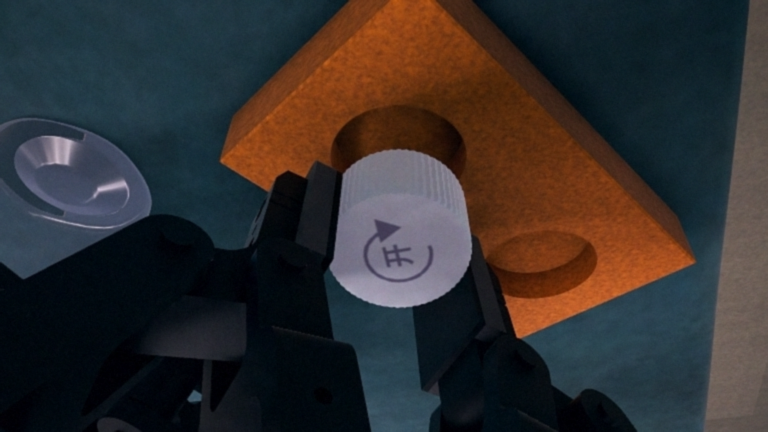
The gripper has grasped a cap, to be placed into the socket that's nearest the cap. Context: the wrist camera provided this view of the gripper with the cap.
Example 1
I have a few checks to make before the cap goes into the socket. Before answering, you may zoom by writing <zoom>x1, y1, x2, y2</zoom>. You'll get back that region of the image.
<zoom>230, 40, 580, 390</zoom>
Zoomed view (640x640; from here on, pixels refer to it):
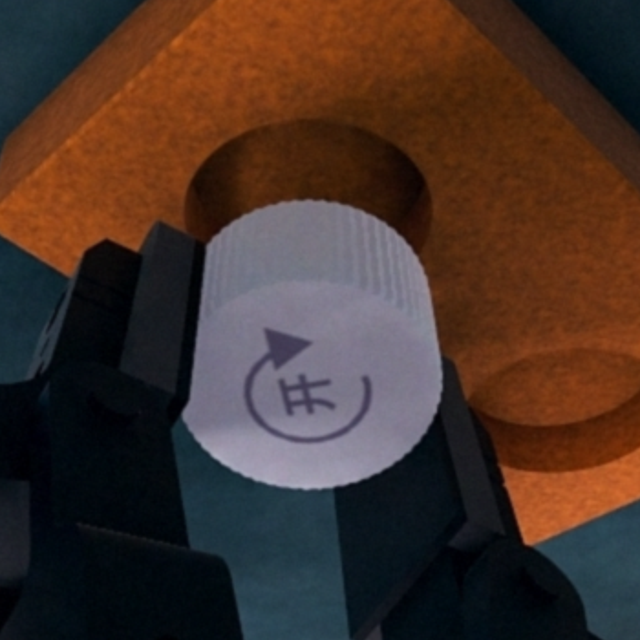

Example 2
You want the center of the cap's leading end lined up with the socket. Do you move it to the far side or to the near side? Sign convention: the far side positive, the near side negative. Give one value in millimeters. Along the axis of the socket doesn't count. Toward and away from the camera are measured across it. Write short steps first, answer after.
Leading end at [307, 307], socket at [307, 219]
Gap along the axis ≈ 21.2 mm
Pushed straight in, it lands at [308, 199]
Its miss has a component of 20.7 px to the near side
Scale that way ≈ 5.17 px/mm
Offset = 20.7 / 5.17 = 4.0 mm
=> 4.0

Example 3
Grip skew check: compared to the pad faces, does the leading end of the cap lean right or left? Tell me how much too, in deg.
right, 1°

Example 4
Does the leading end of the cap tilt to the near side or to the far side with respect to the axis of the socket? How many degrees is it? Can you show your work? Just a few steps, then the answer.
If it were straight, the cap would be seen about 47° from end-on
It's seen about 33° from end-on
Its rear end leans 47 - 33 = 14° to the near side, so its leading end points to the far side
=> far side, 14°

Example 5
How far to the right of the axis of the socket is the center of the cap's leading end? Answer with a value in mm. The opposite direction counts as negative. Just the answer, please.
0.0
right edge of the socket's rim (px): [432, 220]
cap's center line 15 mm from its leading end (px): [307, 376]
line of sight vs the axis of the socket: 42°
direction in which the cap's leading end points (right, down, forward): [0.02, -0.55, 0.83]
